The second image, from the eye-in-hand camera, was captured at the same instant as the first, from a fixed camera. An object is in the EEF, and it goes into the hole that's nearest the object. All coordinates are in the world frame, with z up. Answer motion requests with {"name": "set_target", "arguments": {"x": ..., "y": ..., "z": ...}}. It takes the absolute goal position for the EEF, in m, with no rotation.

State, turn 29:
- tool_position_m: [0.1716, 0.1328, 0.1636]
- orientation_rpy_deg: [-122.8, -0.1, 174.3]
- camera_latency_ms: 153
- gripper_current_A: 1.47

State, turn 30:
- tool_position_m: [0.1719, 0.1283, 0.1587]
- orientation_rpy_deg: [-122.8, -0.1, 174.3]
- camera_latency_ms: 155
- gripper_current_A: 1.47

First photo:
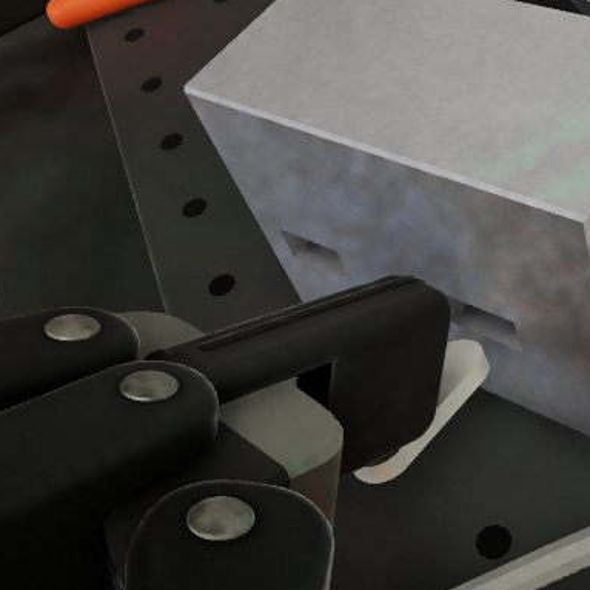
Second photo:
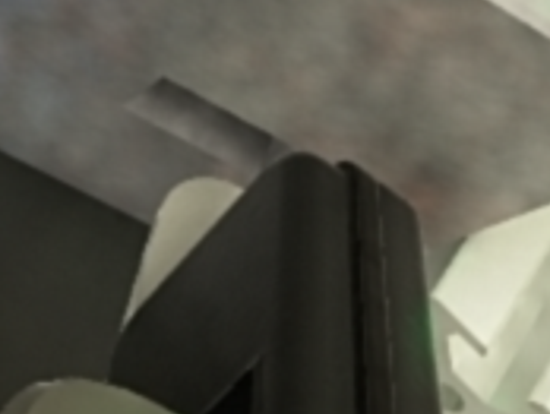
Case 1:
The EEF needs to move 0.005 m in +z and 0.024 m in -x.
{"name": "set_target", "arguments": {"x": 0.1479, "y": 0.1283, "z": 0.1637}}

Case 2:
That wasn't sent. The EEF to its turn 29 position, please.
{"name": "set_target", "arguments": {"x": 0.1716, "y": 0.1328, "z": 0.1636}}
